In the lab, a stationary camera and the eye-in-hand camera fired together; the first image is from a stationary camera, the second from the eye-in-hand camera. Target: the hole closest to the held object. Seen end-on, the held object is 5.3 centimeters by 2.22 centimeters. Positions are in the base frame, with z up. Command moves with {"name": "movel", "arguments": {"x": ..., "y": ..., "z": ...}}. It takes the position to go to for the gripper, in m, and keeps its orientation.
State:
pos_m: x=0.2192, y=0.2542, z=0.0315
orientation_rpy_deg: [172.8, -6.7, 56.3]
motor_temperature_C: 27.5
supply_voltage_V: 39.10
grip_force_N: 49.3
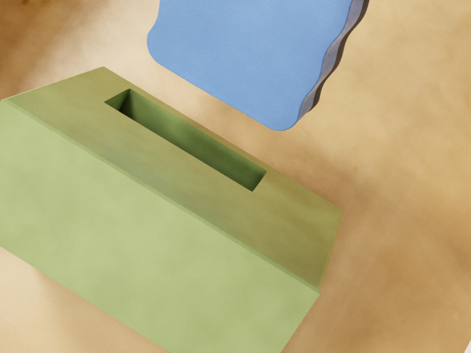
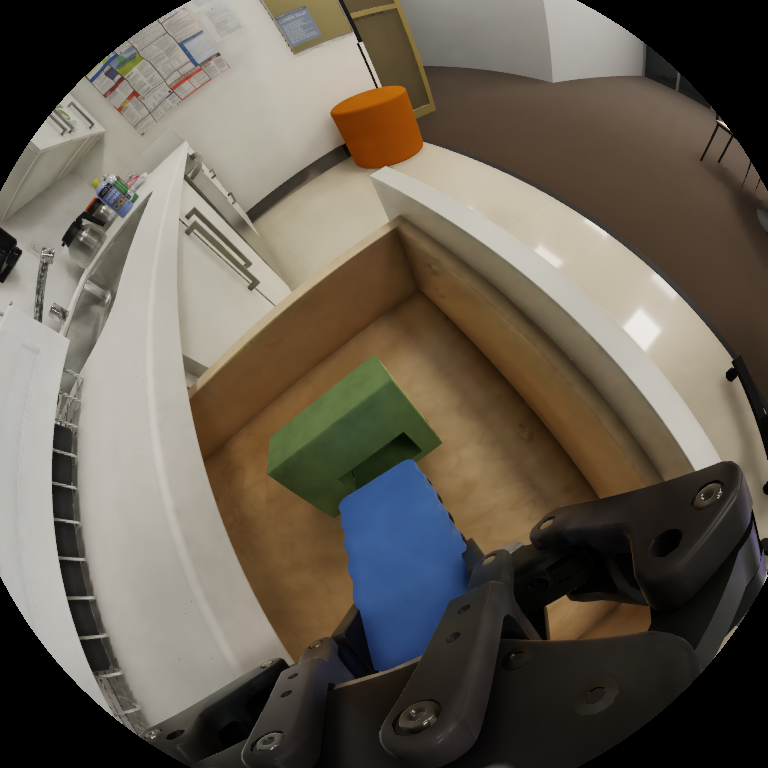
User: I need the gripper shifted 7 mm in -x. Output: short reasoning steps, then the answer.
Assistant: Now at x=0.2192, y=0.2542, z=0.0315
Move by x=-0.0070, y=0.0000, z=0.0000
x: 0.2192 - 0.0070 = 0.2122
y: 0.2542 + 0.0000 = 0.2542
z: 0.0315 + 0.0000 = 0.0315
Answer: {"name": "movel", "arguments": {"x": 0.2122, "y": 0.2542, "z": 0.0315}}
